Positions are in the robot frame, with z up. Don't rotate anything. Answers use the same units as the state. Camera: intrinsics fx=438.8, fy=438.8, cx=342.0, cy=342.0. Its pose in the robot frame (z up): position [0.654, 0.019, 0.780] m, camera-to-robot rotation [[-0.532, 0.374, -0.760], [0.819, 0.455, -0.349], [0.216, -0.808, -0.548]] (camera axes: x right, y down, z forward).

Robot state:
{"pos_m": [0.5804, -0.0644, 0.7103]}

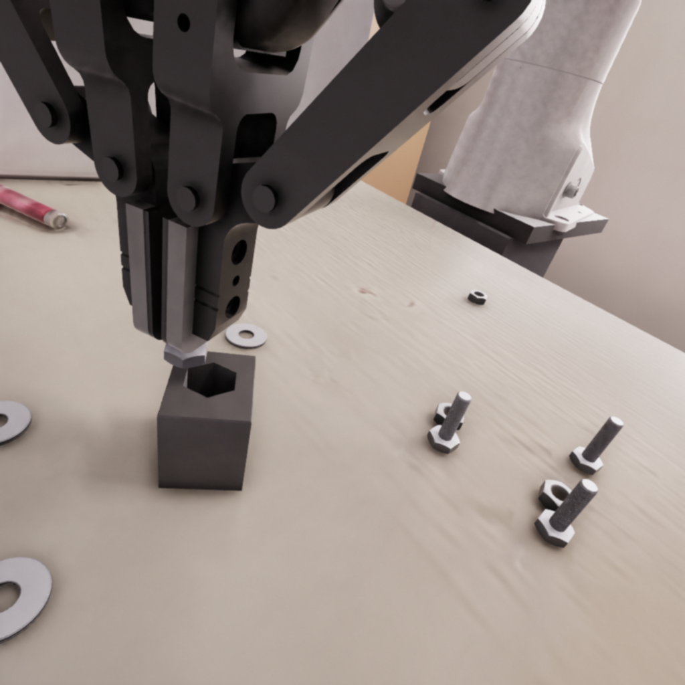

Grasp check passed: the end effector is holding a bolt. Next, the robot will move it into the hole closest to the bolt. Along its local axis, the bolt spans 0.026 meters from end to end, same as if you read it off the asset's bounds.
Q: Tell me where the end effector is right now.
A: [0.5804, -0.0644, 0.7103]
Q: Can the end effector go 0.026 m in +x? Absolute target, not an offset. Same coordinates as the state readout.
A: [0.6064, -0.0644, 0.7103]
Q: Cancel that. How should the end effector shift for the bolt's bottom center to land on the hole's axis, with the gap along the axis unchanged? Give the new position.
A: [0.5763, -0.0578, 0.7103]
